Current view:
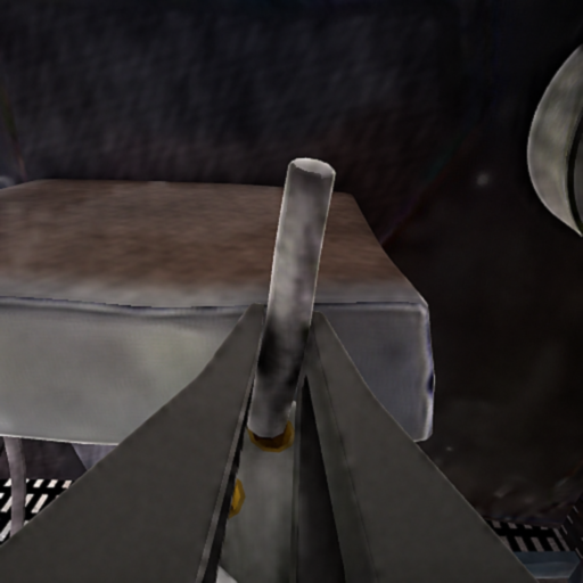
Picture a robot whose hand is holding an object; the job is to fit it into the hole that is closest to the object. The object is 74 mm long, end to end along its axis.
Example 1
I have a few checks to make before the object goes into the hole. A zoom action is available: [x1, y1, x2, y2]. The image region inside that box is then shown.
[150, 290, 400, 540]
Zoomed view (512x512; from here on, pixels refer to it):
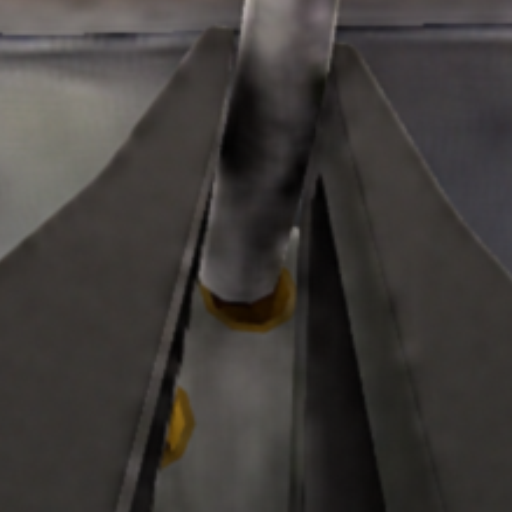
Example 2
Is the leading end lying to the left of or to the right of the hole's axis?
left
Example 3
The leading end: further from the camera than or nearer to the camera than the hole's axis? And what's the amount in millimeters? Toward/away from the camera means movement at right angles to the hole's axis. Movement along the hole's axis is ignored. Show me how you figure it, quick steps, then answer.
Leading end at (237, 269), hole at (249, 290)
Gap along the axis ≈ 15.4 mm
Pushed straight in, it lands at (224, 331)
Its miss has a component of 46.1 px nearer to the camera
Scale that way ≈ 5.95 px/mm
Offset = 46.1 / 5.95 = 7.7 mm
So: nearer, 7.7 mm
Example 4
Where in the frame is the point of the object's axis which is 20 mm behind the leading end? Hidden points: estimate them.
(257, 172)
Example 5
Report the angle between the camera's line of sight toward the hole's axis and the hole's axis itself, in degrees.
34 degrees
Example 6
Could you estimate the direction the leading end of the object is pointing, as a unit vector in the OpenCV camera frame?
[-0.16, 0.79, 0.60]
